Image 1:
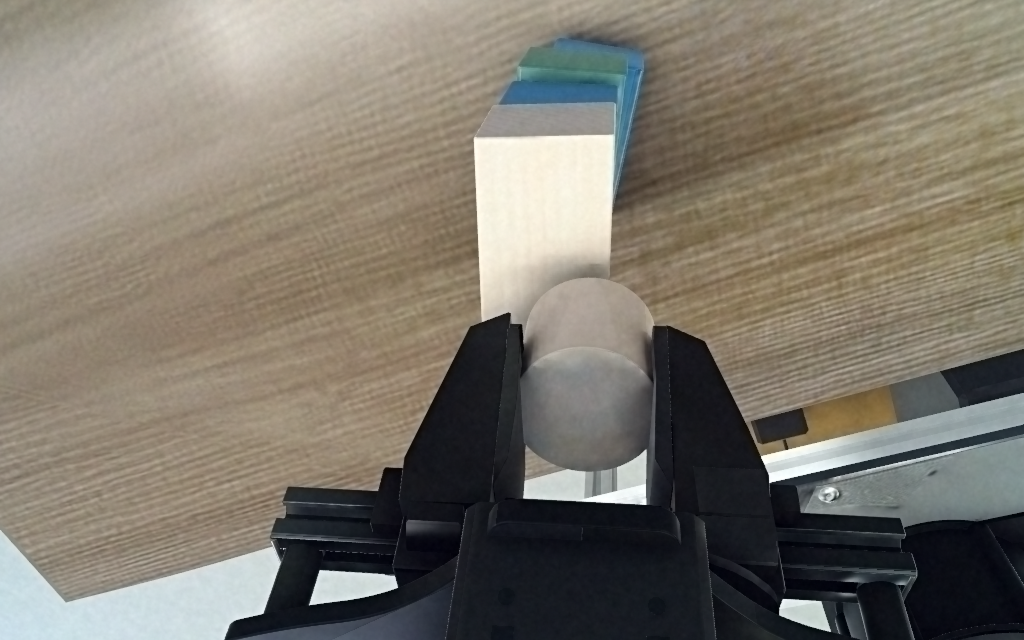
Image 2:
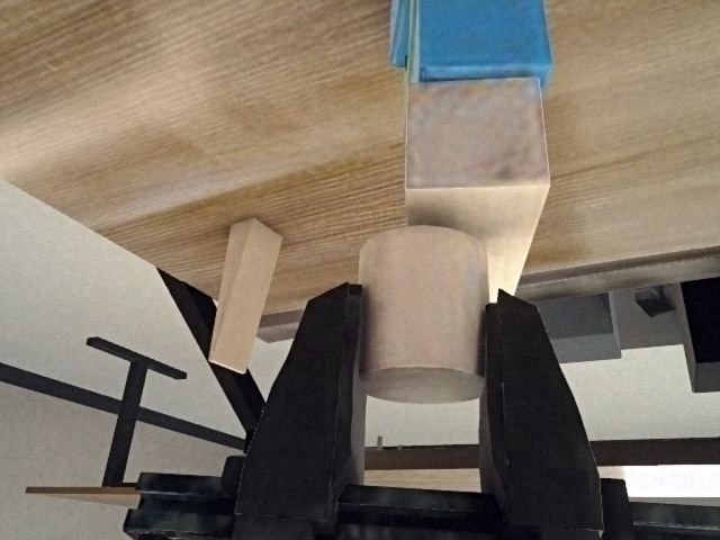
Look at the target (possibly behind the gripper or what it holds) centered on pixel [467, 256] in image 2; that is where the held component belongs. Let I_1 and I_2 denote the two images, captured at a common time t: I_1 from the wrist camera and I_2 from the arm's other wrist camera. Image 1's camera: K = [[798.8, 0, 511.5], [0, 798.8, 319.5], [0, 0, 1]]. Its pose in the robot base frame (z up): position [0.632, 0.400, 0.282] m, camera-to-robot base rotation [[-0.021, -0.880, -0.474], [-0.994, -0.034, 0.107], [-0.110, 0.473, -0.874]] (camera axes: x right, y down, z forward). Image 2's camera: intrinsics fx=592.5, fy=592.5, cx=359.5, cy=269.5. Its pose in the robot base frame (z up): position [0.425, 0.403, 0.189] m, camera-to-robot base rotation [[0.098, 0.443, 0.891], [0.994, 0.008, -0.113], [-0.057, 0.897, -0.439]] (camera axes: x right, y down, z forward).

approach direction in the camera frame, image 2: [0.06, -0.90, 0.44]
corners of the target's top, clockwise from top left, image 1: (472,134), (616,135), (605,384), (483,379)
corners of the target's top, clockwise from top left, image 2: (403,187), (552,186), (512,304), (410,303)
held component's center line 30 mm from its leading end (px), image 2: (422,387)
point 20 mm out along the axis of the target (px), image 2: (469,332)
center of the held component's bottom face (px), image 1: (590,335)
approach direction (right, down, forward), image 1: [0.11, -0.47, 0.87]
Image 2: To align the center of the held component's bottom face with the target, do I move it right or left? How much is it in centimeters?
right, 1.0 cm
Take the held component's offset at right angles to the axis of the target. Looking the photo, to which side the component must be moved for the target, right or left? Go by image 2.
Right
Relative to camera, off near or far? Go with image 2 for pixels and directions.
Near
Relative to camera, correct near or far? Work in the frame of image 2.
Far
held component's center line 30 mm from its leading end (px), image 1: (585,412)
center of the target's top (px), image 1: (543,268)
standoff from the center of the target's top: 0.7 cm
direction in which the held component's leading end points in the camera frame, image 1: [0.12, -0.47, 0.87]
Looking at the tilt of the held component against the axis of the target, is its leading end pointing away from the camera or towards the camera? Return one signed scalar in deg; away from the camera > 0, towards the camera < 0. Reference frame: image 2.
0
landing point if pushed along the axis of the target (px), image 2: (423,230)
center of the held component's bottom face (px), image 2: (422,256)
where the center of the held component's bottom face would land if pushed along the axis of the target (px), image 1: (590,320)
